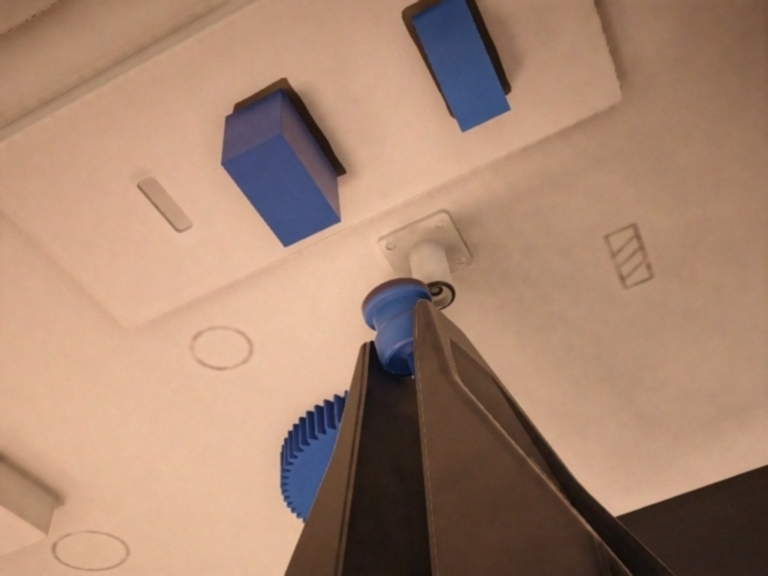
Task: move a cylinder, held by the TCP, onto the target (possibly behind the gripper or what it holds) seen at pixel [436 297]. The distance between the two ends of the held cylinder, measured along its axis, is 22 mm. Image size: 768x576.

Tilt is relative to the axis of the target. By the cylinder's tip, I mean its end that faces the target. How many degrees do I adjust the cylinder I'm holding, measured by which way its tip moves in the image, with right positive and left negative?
8°

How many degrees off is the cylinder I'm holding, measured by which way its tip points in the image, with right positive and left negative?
-8°

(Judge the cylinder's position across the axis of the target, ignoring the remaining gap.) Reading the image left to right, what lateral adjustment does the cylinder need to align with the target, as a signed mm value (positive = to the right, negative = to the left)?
+9 mm

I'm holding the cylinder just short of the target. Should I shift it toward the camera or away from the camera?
I should shift it away from the camera.

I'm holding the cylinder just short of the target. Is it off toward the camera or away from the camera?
It's off toward the camera.

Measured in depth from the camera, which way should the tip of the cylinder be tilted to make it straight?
Away from the camera
